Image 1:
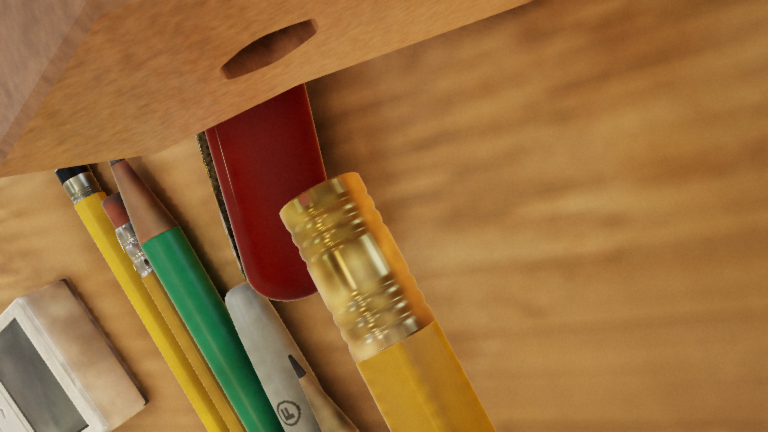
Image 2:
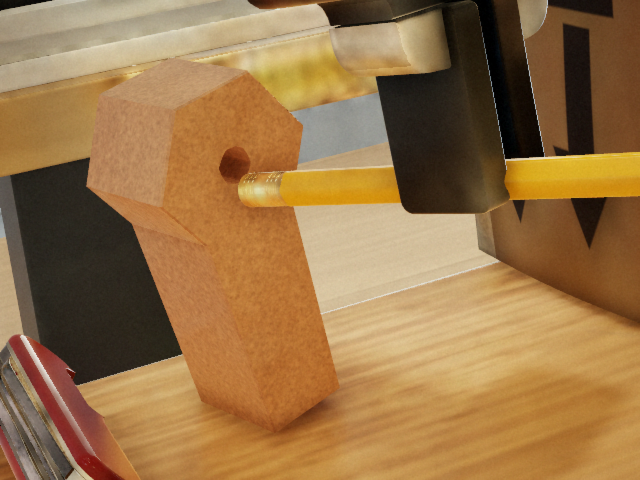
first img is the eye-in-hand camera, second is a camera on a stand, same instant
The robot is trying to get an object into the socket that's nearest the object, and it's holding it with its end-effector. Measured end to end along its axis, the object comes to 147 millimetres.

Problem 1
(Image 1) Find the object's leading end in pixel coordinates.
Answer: [318, 193]
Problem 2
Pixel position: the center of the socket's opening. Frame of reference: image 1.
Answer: [269, 50]
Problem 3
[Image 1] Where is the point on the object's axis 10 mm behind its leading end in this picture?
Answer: [375, 302]
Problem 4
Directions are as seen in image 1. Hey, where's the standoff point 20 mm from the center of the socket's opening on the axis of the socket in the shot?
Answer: [399, 286]
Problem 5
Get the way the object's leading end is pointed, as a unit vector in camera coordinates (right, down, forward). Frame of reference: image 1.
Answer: [-0.47, -0.87, 0.12]
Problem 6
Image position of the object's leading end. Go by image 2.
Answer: [250, 189]
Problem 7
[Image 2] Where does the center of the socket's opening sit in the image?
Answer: [234, 165]
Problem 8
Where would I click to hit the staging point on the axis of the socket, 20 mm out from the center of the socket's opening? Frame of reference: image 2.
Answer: [292, 179]
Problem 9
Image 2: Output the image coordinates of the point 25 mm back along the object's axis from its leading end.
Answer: [332, 186]
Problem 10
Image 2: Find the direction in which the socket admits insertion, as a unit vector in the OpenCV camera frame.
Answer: [-0.64, -0.18, 0.75]
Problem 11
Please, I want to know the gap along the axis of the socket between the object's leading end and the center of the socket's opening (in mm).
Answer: 11
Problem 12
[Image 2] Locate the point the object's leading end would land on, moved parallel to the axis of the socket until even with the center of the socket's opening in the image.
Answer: [220, 181]
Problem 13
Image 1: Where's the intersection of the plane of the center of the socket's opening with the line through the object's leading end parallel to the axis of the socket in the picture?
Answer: [252, 75]
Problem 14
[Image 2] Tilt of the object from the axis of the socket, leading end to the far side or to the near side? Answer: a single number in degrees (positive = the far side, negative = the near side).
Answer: -1.0
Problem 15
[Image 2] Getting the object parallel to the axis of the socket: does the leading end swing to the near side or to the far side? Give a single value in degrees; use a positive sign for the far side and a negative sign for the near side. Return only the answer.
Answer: 1.0
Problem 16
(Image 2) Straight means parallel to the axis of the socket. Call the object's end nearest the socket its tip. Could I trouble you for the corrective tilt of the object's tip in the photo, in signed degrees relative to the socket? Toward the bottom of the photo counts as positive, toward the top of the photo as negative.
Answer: -10.8°
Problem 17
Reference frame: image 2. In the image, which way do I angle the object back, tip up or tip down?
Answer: Tip up
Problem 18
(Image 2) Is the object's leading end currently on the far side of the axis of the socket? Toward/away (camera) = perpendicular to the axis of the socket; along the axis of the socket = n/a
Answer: no
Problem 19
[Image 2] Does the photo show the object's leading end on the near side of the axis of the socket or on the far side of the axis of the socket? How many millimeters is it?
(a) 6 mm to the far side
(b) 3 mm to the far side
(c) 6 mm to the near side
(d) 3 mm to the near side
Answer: d
